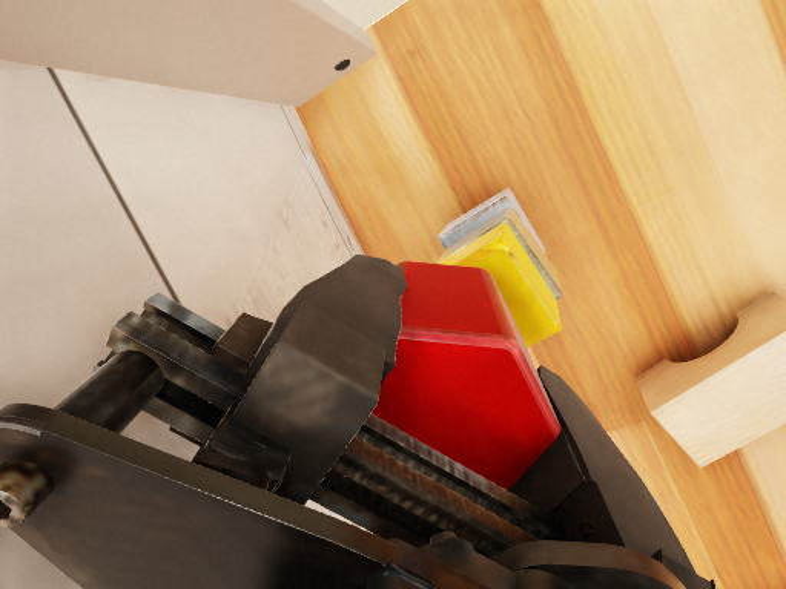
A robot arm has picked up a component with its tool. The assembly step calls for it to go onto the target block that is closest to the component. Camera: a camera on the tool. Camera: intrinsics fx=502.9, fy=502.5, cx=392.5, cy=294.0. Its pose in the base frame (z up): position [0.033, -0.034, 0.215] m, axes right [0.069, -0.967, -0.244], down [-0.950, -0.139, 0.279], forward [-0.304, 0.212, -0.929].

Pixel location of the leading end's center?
(436, 334)

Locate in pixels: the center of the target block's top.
(482, 313)

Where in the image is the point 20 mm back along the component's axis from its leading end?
(437, 373)

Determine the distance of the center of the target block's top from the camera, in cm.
13.3 cm

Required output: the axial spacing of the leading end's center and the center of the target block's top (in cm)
0.85

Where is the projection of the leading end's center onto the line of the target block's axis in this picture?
(479, 324)

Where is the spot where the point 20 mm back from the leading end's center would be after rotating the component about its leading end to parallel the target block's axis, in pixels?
(420, 367)

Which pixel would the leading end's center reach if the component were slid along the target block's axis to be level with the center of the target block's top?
(441, 323)

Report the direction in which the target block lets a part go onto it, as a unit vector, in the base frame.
[0.00, 0.00, -1.00]

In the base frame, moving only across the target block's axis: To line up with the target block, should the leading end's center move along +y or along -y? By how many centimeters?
1.04 cm -y

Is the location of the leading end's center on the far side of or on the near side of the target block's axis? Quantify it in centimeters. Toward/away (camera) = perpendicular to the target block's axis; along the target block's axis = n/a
0.67 cm to the far side

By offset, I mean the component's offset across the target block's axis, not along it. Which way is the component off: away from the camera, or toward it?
away

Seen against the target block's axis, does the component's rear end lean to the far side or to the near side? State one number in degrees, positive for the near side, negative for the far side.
0

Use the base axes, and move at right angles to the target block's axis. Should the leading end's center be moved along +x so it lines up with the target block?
yes

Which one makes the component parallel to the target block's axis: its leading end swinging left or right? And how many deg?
11° right

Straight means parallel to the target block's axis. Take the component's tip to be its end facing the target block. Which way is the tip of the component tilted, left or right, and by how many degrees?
Left, 11 degrees

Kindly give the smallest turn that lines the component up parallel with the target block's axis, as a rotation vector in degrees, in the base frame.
[-11, 2, 0]
